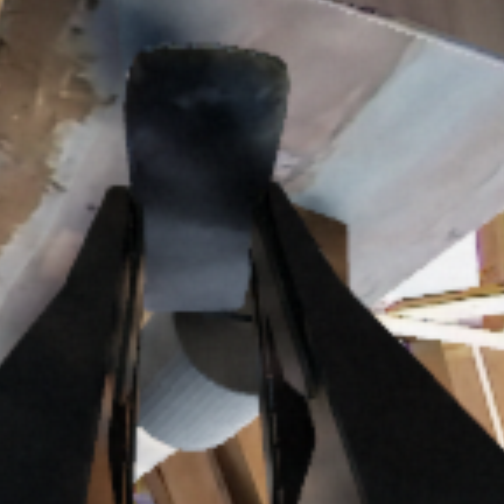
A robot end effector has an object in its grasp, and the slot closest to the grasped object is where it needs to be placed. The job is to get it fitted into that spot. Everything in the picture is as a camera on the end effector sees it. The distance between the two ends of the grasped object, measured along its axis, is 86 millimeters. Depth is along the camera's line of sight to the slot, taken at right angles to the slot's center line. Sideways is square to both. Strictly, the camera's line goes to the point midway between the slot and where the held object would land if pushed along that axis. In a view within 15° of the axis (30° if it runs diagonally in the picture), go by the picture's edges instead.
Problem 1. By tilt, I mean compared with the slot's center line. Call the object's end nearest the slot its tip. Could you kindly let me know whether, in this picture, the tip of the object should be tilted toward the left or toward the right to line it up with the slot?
The tip should be tilted toward the left.

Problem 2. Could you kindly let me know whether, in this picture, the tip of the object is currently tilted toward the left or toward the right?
The tip is tilted toward the right.

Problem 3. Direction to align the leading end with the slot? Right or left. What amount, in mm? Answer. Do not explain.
right, 11.0 mm

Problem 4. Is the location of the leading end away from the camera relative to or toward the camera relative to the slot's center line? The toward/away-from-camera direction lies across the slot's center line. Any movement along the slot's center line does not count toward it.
toward

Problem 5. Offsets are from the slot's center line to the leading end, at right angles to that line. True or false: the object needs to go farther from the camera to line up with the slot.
True

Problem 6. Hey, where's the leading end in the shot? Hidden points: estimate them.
x=192, y=309

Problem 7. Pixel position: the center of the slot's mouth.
x=249, y=318

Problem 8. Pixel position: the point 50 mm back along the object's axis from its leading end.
x=200, y=188

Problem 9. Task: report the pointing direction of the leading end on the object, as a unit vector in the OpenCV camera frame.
[-0.07, 0.46, 0.89]

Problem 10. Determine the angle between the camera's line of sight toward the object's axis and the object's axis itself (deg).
25°

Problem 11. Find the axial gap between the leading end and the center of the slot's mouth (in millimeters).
3.9 mm

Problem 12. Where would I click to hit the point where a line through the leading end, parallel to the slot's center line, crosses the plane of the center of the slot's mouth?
x=187, y=316

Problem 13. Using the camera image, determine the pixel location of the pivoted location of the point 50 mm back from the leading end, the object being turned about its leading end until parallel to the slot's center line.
x=281, y=198
